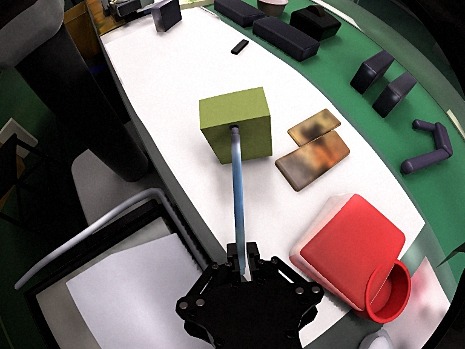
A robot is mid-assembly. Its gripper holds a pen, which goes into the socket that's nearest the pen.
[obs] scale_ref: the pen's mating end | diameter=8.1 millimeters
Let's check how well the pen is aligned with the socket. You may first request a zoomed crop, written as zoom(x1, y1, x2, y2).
zoom(180, 100, 280, 200)
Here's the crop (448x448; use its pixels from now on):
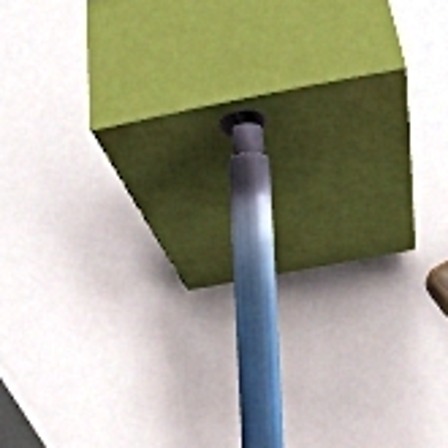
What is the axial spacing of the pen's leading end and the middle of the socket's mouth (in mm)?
2.9
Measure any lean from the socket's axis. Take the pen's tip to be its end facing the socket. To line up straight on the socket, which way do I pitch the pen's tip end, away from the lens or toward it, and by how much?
Away from the lens, 19°
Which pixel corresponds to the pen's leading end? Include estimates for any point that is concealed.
[247, 127]
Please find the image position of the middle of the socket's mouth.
[243, 123]
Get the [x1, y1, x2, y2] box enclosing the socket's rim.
[221, 110, 264, 135]
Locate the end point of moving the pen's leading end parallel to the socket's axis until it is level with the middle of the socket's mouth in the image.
[245, 115]
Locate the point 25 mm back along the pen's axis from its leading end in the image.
[253, 251]
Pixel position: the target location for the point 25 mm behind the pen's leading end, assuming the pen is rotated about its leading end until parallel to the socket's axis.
[262, 237]
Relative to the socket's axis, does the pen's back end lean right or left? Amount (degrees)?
5 degrees left
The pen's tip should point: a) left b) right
a
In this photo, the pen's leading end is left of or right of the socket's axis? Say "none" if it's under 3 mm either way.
none
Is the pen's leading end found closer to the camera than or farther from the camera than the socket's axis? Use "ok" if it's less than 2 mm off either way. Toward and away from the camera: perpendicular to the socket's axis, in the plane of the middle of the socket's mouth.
Closer
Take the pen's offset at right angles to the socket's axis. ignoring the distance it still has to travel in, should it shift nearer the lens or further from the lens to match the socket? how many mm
further from the lens, 2.7 mm
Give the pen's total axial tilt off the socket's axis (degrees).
19
